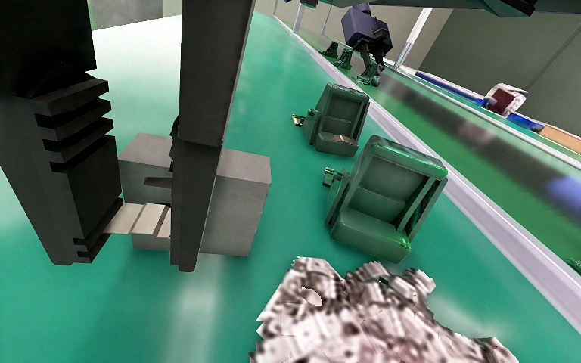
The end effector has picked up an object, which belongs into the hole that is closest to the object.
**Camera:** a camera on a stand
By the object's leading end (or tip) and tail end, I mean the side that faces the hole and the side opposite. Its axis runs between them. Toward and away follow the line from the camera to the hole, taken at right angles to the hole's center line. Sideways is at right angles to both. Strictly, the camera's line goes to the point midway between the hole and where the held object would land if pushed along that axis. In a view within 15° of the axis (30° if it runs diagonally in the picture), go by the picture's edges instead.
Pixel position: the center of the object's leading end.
(153, 207)
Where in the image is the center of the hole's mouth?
(175, 183)
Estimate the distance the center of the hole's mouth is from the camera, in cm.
8.4 cm
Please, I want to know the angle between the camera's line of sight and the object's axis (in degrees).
50°
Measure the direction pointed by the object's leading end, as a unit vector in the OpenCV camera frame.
[-0.11, -0.63, 0.77]
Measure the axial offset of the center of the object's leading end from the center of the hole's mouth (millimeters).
12.0 mm
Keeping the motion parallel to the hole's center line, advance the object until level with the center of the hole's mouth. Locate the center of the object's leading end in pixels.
(167, 181)
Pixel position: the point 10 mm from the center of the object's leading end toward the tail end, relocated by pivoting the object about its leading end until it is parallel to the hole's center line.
(139, 235)
